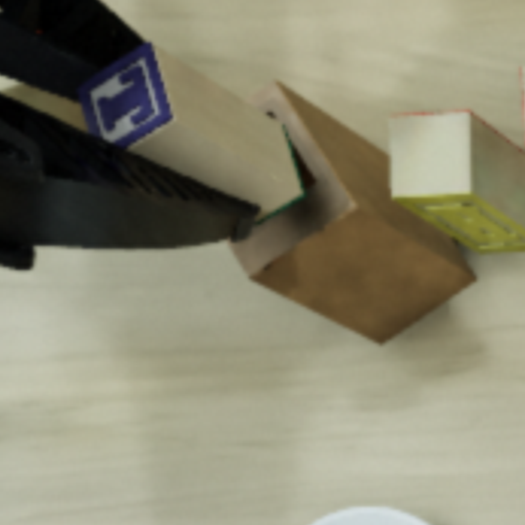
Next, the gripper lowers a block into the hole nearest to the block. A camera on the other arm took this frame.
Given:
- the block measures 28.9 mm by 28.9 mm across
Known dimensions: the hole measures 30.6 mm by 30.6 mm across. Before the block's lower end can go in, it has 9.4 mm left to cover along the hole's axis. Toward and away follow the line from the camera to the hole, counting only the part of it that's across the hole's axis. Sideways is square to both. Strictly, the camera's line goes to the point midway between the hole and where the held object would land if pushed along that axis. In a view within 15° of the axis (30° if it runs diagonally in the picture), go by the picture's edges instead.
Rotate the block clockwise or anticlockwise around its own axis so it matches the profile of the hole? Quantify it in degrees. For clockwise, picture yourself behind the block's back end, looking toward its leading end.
10° anticlockwise
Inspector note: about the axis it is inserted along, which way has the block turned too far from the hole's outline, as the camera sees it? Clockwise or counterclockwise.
clockwise
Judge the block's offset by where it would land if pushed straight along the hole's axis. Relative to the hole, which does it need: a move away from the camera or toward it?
away
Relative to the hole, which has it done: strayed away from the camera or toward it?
toward
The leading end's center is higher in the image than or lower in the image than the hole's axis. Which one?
Lower
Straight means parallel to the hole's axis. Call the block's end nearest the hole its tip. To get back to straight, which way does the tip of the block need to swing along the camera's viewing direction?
Away from the camera
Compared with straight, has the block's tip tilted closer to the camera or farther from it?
Closer to the camera.
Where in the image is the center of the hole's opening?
(257, 170)
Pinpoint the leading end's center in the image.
(261, 181)
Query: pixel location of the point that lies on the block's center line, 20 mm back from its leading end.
(172, 130)
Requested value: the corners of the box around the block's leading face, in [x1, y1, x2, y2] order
[217, 125, 306, 237]
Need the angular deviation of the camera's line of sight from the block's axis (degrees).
65
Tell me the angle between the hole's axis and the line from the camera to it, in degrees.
58
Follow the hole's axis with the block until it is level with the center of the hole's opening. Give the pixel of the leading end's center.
(297, 202)
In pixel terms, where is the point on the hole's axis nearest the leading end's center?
(220, 149)
